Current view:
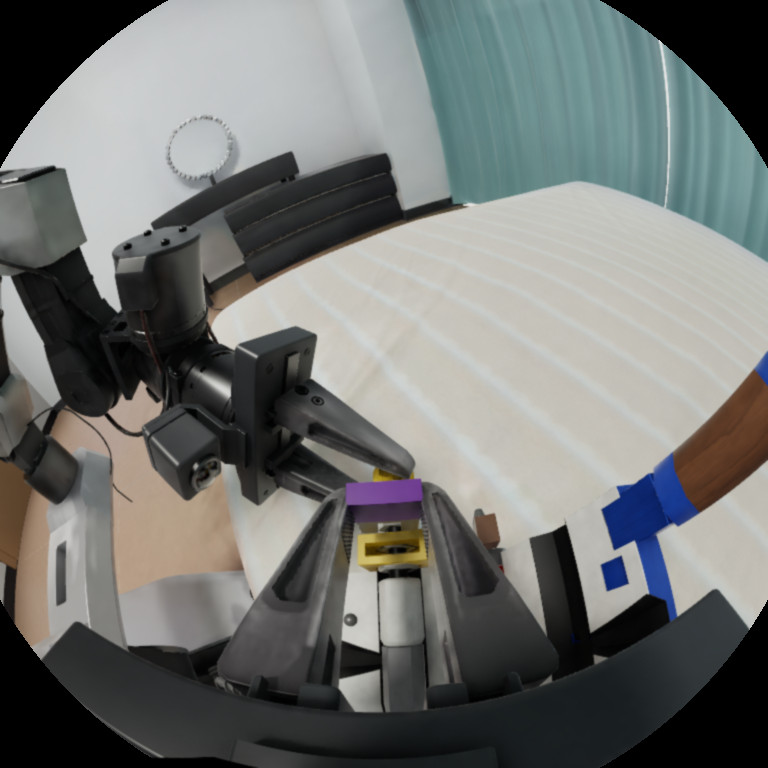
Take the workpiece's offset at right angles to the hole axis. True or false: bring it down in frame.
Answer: True

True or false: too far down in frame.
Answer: False

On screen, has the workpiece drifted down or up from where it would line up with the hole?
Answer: Up

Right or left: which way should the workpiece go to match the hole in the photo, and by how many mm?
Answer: Left, 1 mm

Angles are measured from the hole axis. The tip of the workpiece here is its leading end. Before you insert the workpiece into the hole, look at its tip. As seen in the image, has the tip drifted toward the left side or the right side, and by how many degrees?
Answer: The left side, 9.5 degrees
